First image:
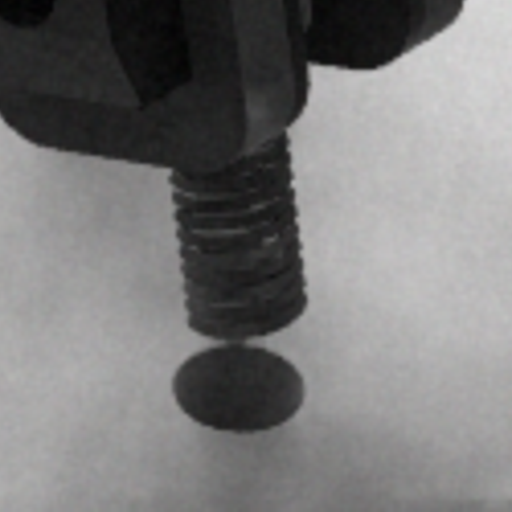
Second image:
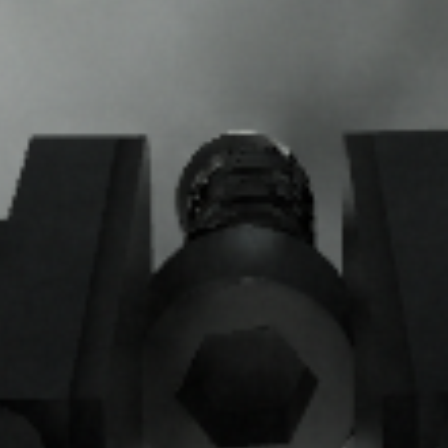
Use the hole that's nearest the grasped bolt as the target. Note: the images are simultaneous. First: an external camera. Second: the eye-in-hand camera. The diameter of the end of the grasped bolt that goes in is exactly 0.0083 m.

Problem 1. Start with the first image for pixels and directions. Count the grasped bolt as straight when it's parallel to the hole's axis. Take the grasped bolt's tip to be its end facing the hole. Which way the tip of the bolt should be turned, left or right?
It should be turned to the left.
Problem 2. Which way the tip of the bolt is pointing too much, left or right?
It points too much to the right.
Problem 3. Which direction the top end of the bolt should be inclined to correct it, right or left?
It should be inclined to the right.
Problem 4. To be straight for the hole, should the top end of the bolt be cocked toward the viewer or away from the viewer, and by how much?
Toward the viewer, 14.5°
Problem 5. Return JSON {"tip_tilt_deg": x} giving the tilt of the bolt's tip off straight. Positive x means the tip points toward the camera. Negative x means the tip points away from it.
{"tip_tilt_deg": 14.5}
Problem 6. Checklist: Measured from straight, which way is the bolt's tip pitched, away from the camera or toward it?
The tip is pitched 14.5° toward the camera.
